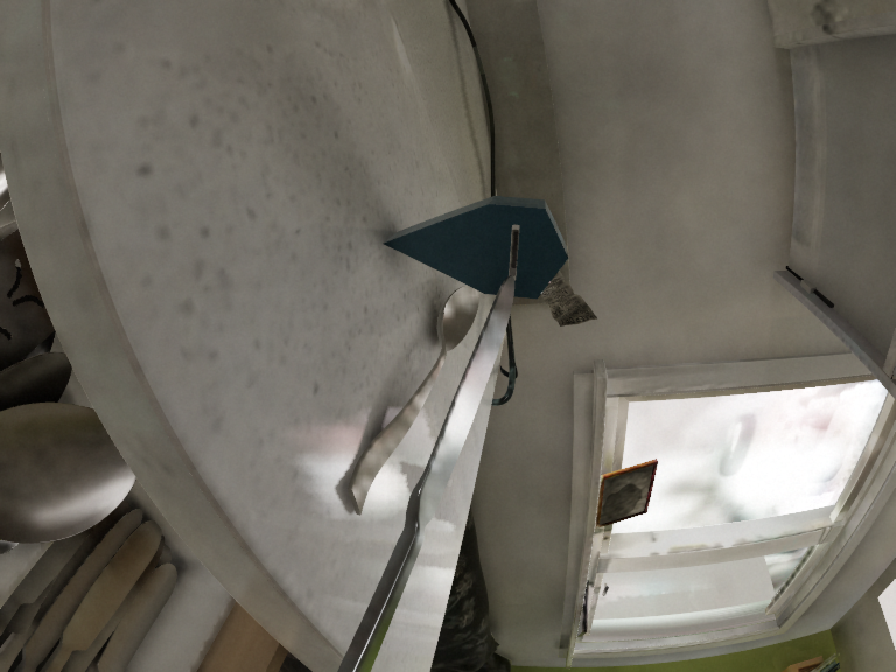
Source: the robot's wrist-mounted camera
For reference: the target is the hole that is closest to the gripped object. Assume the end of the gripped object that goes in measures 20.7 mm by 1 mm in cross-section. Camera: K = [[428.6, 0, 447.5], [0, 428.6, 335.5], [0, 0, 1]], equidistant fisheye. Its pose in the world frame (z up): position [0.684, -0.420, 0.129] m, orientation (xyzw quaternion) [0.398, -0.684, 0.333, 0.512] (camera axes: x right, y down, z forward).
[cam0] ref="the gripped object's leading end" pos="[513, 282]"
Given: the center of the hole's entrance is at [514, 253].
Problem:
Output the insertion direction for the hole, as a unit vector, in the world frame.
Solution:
[0.00, -1.00, 0.00]
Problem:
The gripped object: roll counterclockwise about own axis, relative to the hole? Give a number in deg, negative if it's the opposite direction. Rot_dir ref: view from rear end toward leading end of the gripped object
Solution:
3
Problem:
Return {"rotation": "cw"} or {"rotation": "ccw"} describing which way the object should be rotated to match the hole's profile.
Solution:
{"rotation": "cw"}
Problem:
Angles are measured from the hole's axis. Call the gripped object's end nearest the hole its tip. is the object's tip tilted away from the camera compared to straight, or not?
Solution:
no
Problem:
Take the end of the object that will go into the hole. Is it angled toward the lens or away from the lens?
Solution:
Toward the lens
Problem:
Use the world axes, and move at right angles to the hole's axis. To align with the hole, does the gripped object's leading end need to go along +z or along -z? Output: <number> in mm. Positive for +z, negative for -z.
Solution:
-1.4
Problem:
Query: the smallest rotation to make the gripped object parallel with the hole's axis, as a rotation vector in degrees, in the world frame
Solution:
[13, 0, -19]
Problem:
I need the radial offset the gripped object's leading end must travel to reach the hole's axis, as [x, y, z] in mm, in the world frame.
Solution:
[3.1, 0.0, -1.4]
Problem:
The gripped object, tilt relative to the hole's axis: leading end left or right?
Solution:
right
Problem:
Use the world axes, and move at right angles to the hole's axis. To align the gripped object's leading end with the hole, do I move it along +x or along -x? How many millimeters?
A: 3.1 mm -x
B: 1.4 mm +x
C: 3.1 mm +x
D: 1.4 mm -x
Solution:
C
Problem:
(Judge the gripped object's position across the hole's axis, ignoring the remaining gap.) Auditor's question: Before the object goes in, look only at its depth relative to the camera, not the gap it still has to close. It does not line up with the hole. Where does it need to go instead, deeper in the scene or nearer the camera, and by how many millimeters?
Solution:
Nearer the camera, 2.6 mm
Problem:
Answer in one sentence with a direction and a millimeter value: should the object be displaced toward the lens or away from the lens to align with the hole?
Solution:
It should be displaced 2.6 mm toward the lens.
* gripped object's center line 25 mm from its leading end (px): [496, 327]
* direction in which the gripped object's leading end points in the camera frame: [0.34, -0.73, 0.59]
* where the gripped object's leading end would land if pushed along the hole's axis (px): [517, 259]
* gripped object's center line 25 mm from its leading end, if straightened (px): [508, 307]
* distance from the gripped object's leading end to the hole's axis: 3.4 mm
